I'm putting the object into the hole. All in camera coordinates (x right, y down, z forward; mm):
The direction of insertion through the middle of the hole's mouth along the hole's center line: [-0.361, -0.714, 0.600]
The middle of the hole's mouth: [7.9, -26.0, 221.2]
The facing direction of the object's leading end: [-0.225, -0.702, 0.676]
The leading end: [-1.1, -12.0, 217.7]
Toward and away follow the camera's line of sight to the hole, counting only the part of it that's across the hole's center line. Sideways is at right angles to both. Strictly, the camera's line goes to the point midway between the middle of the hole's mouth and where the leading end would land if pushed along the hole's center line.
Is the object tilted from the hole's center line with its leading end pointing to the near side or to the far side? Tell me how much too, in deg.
Far side, 6 degrees

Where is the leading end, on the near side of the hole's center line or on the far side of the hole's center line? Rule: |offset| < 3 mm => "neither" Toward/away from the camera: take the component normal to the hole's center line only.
neither

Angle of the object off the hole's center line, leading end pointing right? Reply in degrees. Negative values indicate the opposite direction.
6

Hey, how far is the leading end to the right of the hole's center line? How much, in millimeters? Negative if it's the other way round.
-14.6
